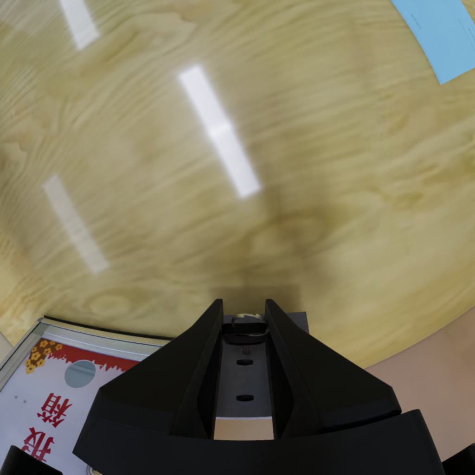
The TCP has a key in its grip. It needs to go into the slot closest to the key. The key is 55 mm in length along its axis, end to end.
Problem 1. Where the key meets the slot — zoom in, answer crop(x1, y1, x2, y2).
crop(190, 310, 290, 410)
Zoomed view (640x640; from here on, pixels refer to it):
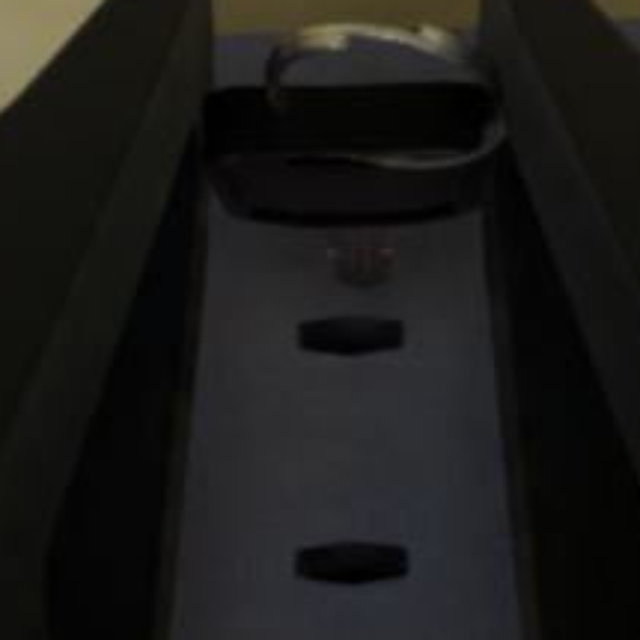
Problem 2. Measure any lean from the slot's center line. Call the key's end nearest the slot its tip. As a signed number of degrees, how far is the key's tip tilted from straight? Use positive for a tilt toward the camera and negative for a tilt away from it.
-2.0°
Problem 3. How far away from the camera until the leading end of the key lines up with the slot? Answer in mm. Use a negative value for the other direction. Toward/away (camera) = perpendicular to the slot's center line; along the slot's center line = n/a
-5
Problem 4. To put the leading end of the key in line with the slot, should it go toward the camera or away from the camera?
toward
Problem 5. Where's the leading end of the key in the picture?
(363, 282)
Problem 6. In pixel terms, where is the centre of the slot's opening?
(350, 335)
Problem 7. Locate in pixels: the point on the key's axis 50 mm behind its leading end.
(340, 79)
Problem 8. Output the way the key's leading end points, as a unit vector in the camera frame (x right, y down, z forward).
[0.06, 0.69, 0.72]
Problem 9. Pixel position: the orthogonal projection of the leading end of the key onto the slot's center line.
(349, 330)
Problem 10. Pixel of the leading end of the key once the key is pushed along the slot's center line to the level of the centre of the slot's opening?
(363, 288)
